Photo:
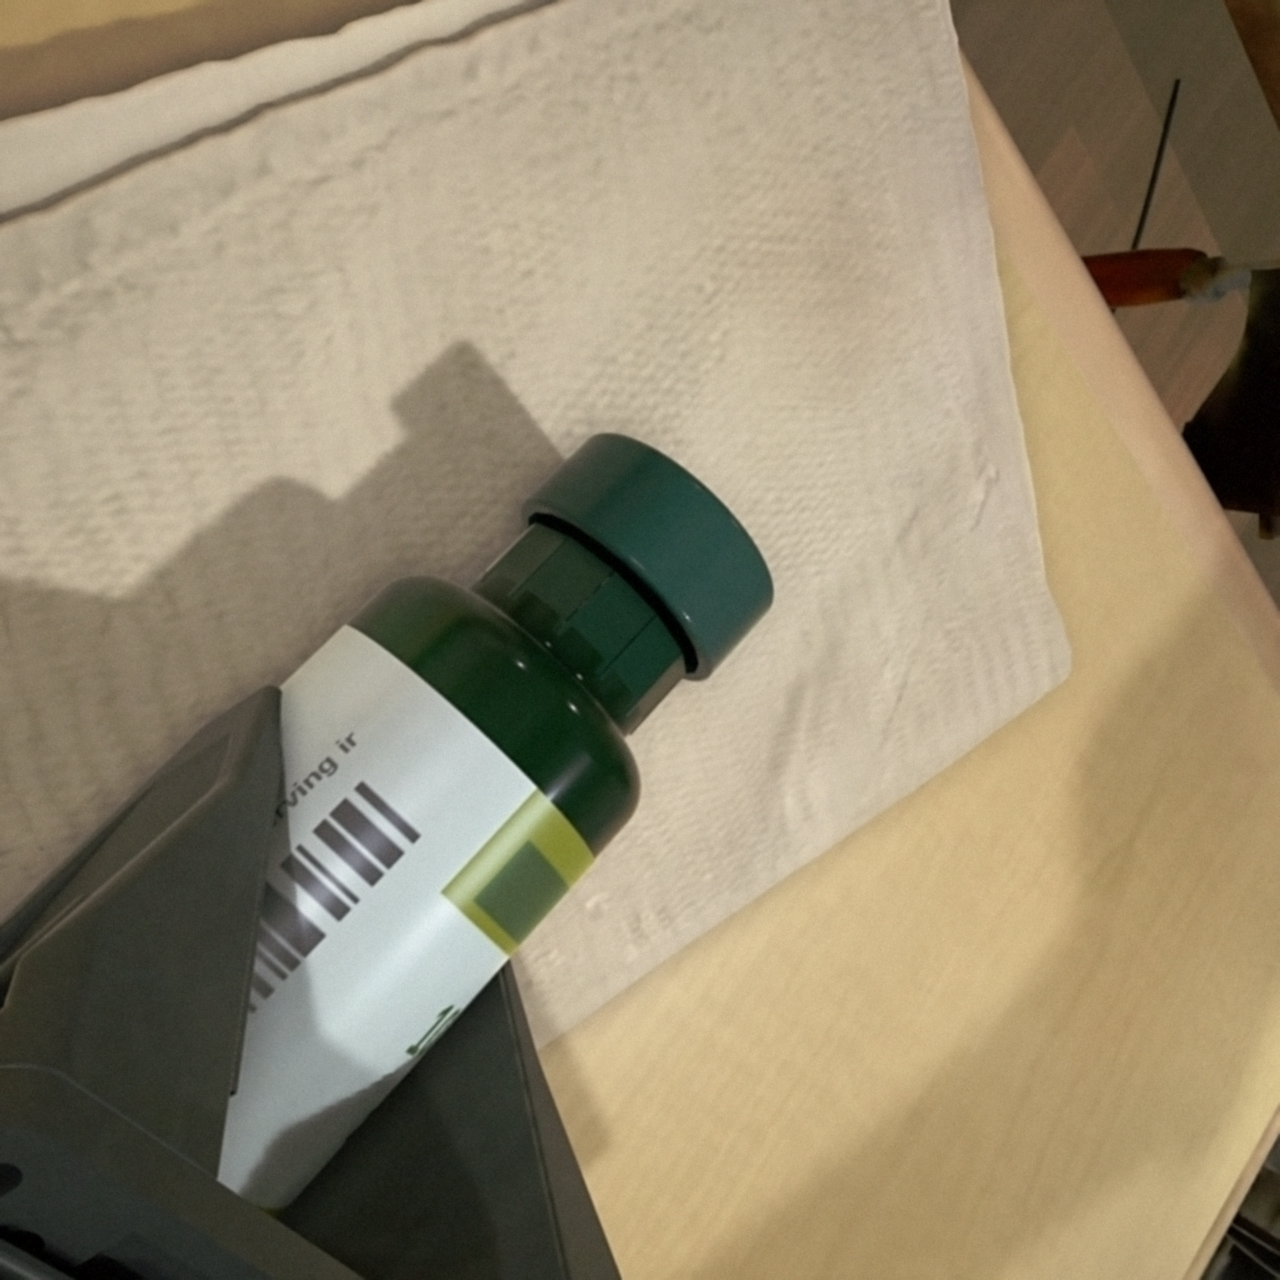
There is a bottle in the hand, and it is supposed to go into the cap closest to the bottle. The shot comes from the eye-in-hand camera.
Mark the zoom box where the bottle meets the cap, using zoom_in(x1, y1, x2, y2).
zoom_in(110, 480, 860, 1230)
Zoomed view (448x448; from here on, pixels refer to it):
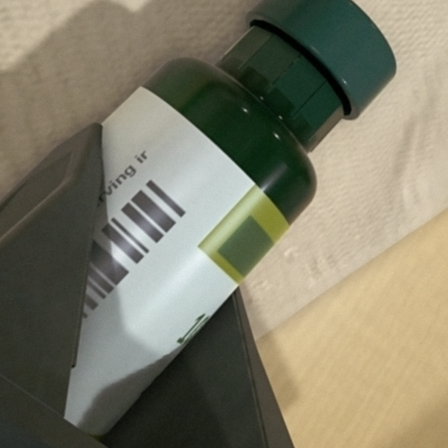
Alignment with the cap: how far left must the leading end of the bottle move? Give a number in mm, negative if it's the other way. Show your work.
Leading end at [295, 73], cap at [299, 68]
Gap along the axis ≈ 1.1 mm
Pushed straight in, it lands at [297, 70]
Its miss has a component of 0.0 px right
Scale that way ≈ 3.91 px/mm
Offset = 0.0 / 3.91 = 0.0 mm
=> 0.0
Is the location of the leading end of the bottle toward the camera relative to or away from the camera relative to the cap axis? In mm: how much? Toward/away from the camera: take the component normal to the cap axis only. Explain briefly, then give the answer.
Leading end at [295, 73], cap at [299, 68]
Gap along the axis ≈ 1.1 mm
Pushed straight in, it lands at [297, 70]
Its miss has a component of 2.3 px away from the camera
Scale that way ≈ 1.01 px/mm
Offset = 2.3 / 1.01 = 2.3 mm
=> 2.3 mm away
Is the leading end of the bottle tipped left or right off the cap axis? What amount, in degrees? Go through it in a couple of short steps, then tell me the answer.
Leading end at [295, 73]
50 mm back along its center line: [155, 220]
If it were straight, that would be at [156, 220]
The difference has a component of 1.0 px left
At about 4.19 px/mm, that's 1.0 / 4.19 = 0.2 mm
Its tail end leans asin(0.2 / 50) = 0° that way
=> 0°
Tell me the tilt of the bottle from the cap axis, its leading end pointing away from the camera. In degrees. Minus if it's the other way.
+1
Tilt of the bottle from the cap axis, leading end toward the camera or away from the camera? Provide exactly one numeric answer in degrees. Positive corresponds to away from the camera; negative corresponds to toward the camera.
+1
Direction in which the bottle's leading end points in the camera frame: [0.66, -0.71, 0.26]
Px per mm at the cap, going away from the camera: 1.0
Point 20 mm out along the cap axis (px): [245, 125]
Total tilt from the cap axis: 1°
